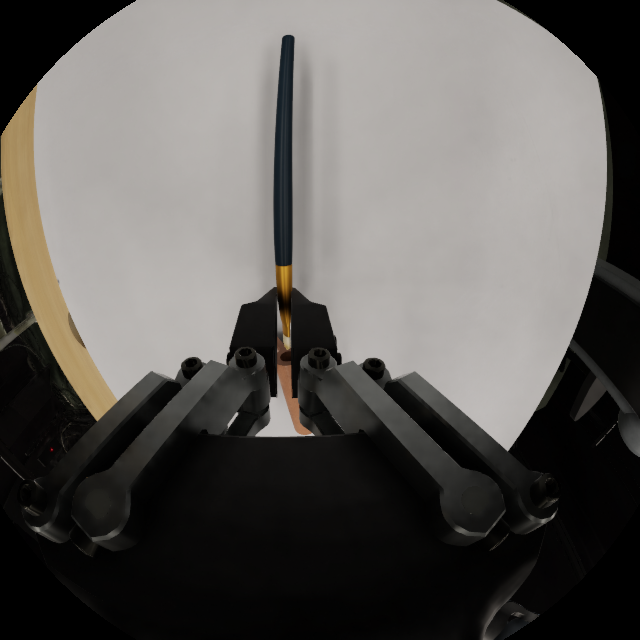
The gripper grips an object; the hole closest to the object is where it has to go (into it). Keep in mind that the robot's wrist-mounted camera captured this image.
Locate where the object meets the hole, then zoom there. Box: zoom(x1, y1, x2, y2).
zoom(250, 300, 350, 400)
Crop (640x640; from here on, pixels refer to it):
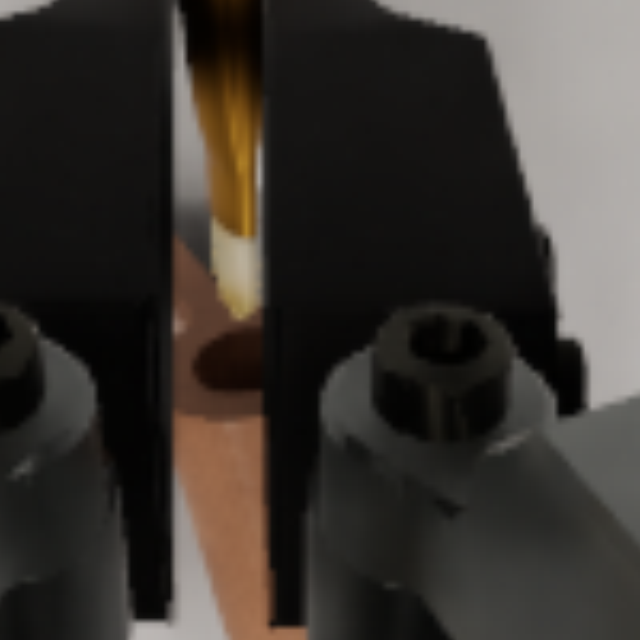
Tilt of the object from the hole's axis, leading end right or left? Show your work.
Leading end at (238, 316)
20 mm back along its center line: (227, 89)
If it were straight, that would be at (187, 95)
The difference has a component of 39.7 px right
At about 13.6 px/mm, that's 39.7 / 13.6 = 2.9 mm
Its tail end leans asin(2.9 / 20) = 8° that way, so its leading end points left
=> Left
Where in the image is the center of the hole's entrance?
(244, 359)
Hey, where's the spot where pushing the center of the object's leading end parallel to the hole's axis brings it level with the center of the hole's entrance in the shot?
(245, 346)
